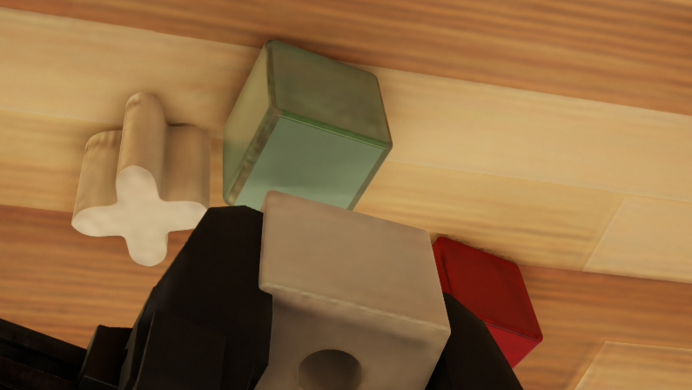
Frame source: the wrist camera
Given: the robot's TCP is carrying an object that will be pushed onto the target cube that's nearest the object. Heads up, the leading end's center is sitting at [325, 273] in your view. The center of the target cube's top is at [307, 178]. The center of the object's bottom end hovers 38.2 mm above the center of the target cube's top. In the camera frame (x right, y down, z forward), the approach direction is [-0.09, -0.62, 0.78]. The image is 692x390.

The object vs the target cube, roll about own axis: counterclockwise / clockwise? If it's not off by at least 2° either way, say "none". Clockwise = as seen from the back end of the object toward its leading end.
Counterclockwise
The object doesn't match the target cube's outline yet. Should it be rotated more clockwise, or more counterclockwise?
It should be rotated more clockwise.
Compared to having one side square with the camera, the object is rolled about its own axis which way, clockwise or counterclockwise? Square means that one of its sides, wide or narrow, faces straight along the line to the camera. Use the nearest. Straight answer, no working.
Clockwise
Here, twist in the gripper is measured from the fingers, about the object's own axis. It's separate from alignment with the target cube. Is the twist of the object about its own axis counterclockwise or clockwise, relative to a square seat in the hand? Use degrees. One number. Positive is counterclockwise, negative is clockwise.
9
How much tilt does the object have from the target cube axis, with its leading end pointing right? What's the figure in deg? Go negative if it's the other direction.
3
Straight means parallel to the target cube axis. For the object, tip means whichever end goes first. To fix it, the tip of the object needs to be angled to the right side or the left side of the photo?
It needs to be angled to the left side.
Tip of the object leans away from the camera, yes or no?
Yes
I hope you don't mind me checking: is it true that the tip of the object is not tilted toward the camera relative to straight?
Yes
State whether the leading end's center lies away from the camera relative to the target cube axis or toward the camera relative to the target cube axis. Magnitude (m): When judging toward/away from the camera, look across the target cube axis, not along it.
0.010 m toward
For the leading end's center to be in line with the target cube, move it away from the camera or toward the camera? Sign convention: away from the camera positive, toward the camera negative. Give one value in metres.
0.010
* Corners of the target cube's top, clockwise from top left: [273, 109], [395, 148], [337, 238], [222, 207]
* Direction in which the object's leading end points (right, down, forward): [-0.02, -0.45, 0.89]
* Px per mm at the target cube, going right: 4.5
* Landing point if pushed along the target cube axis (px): [310, 142]
